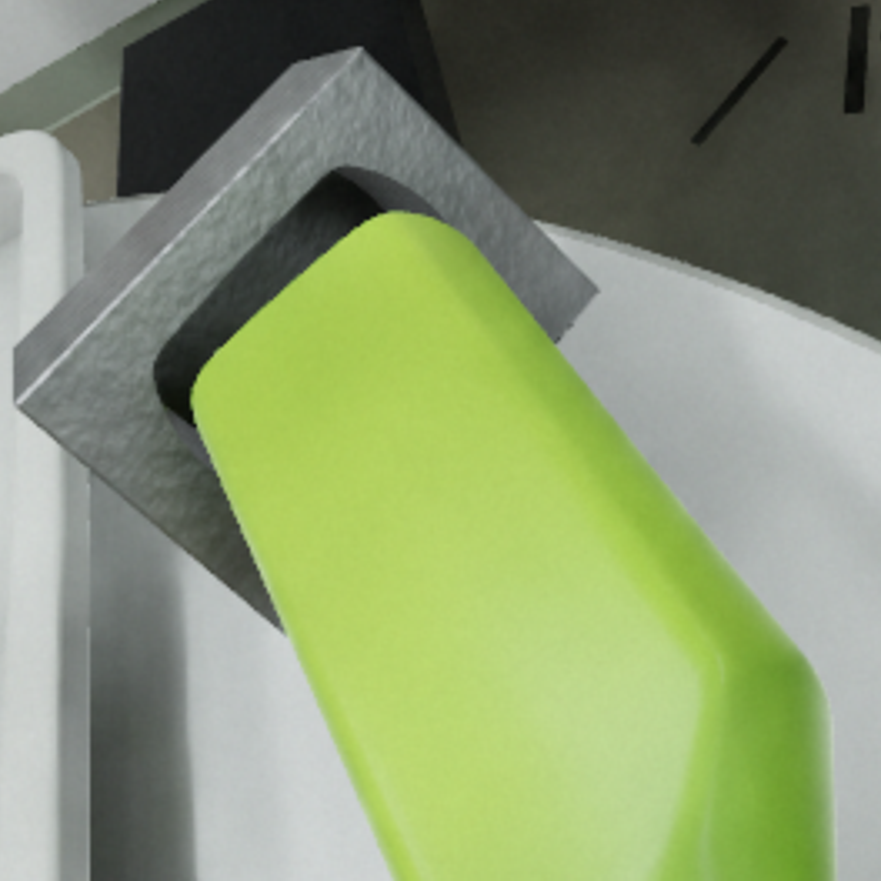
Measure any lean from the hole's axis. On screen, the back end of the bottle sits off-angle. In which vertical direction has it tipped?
Down

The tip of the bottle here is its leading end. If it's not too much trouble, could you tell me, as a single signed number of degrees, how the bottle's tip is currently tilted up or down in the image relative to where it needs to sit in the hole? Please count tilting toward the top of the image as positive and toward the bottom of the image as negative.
+28°

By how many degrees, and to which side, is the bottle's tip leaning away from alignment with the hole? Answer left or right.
9 degrees, left

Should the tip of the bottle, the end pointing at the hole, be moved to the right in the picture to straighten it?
Yes

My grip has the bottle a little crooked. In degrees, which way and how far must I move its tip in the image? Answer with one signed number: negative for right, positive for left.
-9°
